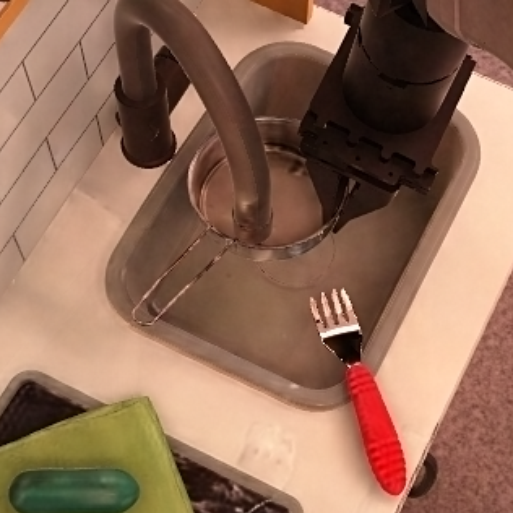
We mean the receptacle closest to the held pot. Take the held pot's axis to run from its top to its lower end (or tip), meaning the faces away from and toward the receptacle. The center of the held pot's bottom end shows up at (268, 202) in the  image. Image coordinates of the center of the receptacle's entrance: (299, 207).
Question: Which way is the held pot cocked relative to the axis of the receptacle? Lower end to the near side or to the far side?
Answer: near side
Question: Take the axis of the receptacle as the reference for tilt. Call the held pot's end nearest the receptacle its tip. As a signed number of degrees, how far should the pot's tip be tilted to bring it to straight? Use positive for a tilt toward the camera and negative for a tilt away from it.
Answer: -4°
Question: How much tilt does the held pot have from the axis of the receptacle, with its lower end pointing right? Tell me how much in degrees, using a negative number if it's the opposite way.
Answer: 0
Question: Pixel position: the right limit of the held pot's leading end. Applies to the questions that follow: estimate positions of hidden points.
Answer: (338, 206)
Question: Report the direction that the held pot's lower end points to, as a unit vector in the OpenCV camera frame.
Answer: [-0.04, 0.47, 0.88]
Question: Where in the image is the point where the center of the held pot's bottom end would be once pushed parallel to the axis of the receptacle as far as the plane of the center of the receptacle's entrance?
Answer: (268, 206)
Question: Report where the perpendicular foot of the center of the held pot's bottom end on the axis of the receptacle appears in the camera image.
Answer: (299, 204)
